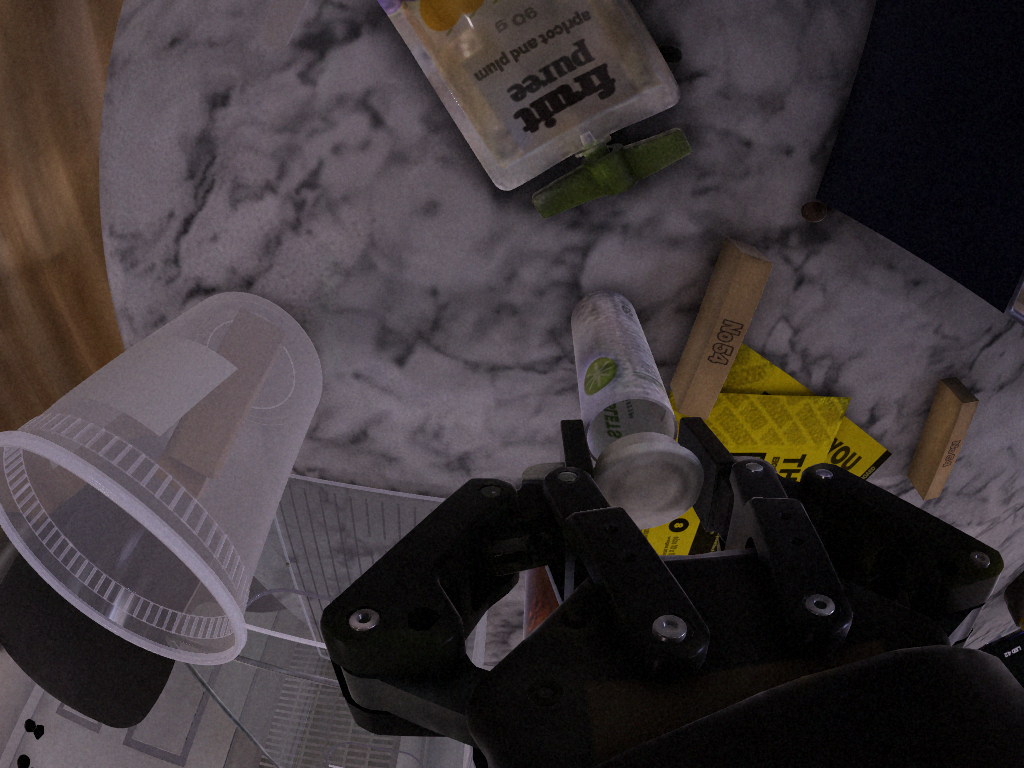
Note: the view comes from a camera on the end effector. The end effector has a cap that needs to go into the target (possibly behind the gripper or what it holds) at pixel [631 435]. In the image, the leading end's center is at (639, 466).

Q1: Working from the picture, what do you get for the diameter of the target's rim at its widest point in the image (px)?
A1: 88 px
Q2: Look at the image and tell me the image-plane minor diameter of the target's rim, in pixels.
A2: 68 px
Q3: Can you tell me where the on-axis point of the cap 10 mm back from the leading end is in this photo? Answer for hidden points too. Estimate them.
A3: (645, 491)
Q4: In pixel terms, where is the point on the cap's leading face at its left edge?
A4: (595, 476)
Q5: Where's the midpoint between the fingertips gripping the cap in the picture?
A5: (629, 445)
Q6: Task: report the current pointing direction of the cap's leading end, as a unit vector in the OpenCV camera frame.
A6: [0.01, -0.59, 0.81]
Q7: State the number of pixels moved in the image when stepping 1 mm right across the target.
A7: 3.2
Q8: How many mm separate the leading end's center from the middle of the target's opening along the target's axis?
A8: 11.0 mm
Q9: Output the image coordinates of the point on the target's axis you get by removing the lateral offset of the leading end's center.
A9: (636, 458)
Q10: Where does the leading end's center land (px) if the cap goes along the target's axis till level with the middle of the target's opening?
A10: (634, 443)
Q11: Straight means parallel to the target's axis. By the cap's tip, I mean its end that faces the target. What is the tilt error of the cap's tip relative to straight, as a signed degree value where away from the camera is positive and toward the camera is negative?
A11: -4°
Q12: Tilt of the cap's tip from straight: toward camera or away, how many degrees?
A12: Toward, 4°
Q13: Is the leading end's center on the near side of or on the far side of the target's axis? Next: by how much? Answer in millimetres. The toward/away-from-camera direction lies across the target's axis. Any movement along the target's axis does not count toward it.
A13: far side, 3.3 mm
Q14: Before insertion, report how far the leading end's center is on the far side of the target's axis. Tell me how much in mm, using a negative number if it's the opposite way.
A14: +3.3
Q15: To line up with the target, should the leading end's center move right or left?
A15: left
